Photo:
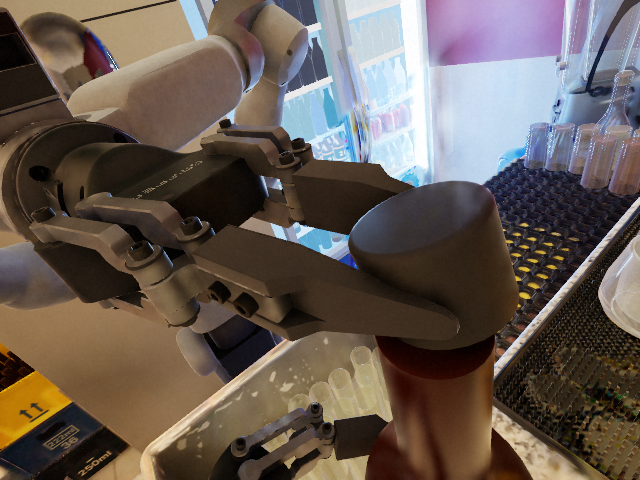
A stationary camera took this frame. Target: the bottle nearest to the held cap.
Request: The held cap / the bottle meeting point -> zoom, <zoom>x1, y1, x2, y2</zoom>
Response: <zoom>360, 190, 620, 450</zoom>
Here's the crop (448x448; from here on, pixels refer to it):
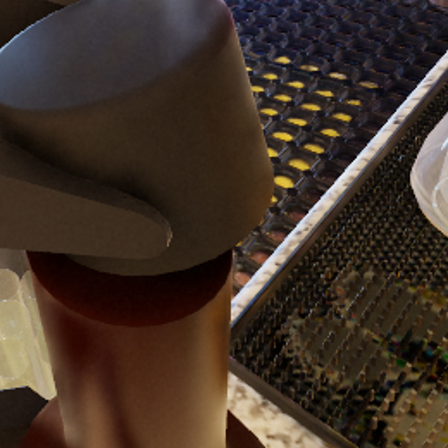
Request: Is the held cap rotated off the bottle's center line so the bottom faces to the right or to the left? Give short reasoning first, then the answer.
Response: Bottom at [146, 186]
20 mm back along its center line: [100, 68]
If it were straight, that would be at [140, 69]
The difference has a component of 39.2 px to the left
At about 8.59 px/mm, that's 39.2 / 8.59 = 4.6 mm
Its upper end leans asin(4.6 / 20) = 13° that way, so its bottom points to the right
So: right
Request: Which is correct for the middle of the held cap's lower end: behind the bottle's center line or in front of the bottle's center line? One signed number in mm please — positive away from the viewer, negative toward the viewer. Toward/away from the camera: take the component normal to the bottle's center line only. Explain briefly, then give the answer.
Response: Bottom at [146, 186], bottle at [122, 231]
Gap along the axis ≈ 5.5 mm
Pushed straight on, it lands at [147, 212]
Its miss has a component of 19.5 px away from the viewer
Scale that way ≈ 5.48 px/mm
Offset = 19.5 / 5.48 = 3.6 mm
So: +3.6
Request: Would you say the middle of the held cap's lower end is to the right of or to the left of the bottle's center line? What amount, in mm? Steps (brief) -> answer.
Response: Bottom at [146, 186], bottle at [122, 231]
Gap along the axis ≈ 5.5 mm
Pushed straight on, it lands at [147, 212]
Its miss has a component of 27.1 px to the right
Scale that way ≈ 7.38 px/mm
Offset = 27.1 / 7.38 = 3.7 mm
So: right, 3.7 mm
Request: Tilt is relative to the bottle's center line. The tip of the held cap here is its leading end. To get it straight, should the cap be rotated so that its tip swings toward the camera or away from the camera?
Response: Away from the camera
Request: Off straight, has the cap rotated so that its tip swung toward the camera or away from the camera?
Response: Toward the camera
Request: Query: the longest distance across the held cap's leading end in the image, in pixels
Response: 235 px
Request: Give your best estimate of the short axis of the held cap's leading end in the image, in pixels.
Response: 152 px
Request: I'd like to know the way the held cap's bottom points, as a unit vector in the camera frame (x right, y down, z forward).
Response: [0.44, 0.81, 0.38]
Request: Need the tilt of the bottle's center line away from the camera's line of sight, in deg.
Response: 39 degrees
